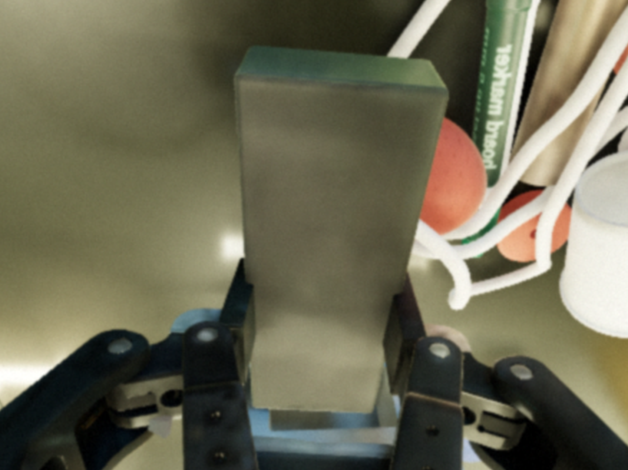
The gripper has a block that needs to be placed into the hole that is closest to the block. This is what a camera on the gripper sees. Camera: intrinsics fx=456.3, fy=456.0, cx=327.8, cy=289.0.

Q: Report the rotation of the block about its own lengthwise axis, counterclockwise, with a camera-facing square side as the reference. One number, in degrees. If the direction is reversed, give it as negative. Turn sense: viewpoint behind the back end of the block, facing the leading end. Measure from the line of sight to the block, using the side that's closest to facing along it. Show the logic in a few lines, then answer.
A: Across its leading end, its midline runs from (255, 382) to (371, 388)
Square to the camera, that would run from (256, 380) to (371, 390)
So it's rolled about 3° counterclockwise
Answer: +3
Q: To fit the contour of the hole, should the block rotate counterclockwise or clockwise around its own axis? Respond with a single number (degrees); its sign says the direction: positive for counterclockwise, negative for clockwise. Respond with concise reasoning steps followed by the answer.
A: Across its leading end, its midline runs from (255, 382) to (371, 388)
Matched to the hole, that would run from (255, 386) to (370, 384)
So it's rolled about 5° clockwise
Answer: +5
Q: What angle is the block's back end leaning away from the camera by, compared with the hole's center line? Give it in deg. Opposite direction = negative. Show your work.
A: Leading end at (313, 385)
50 mm back along its center line: (322, 293)
If it were straight, that would be at (321, 300)
The difference has a component of 7.8 px away from the camera
At about 2.15 px/mm, that's 7.8 / 2.15 = 3.6 mm
Its back end leans asin(3.6 / 50) = 4° that way, so its leading end points toward the camera
Answer: +4
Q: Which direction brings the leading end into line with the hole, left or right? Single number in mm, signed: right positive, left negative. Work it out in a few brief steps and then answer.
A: Leading end at (313, 385), hole at (331, 396)
Gap along the axis ≈ 1.3 mm
Pushed straight in, it lands at (313, 387)
Its miss has a component of 19.1 px left
Scale that way ≈ 2.47 px/mm
Offset = 19.1 / 2.47 = 7.7 mm
Answer: +7.7
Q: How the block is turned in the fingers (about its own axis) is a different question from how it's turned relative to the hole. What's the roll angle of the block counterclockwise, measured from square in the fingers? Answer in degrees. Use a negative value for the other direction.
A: +1
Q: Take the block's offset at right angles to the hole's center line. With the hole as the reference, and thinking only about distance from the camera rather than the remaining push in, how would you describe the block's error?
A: Further from the camera than the target
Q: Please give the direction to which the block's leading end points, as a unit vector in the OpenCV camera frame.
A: [-0.08, 0.76, 0.65]
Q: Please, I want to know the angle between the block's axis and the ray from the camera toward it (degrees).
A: 37
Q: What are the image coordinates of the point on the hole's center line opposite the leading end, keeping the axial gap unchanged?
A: (332, 394)
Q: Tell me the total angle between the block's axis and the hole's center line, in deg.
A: 4
